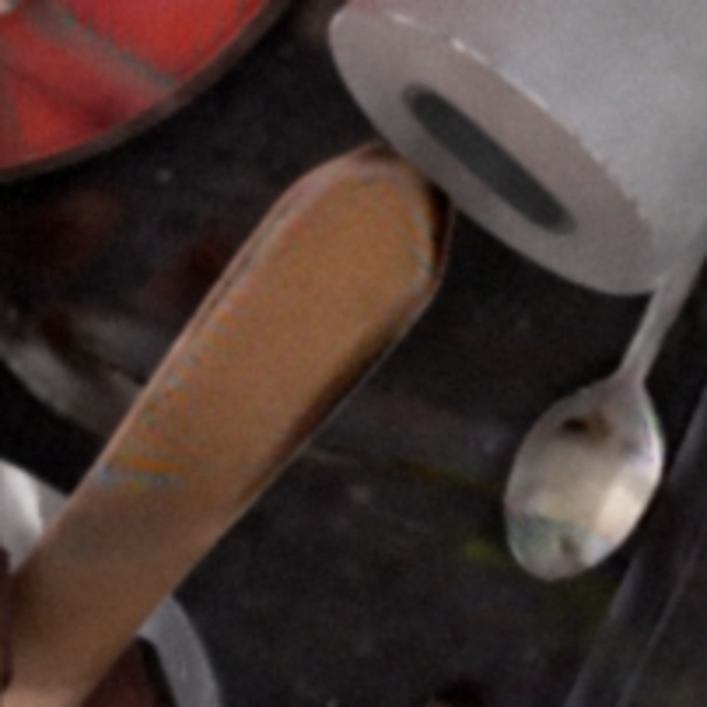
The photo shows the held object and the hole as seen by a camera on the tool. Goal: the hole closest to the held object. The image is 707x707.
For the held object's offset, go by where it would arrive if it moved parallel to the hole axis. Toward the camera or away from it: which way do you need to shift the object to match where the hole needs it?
Toward

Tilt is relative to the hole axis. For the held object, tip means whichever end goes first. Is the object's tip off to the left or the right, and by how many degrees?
The left, 3°

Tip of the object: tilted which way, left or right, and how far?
3° to the left

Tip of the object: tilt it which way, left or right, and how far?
3° to the right

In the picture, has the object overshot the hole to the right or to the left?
It has overshot to the left.
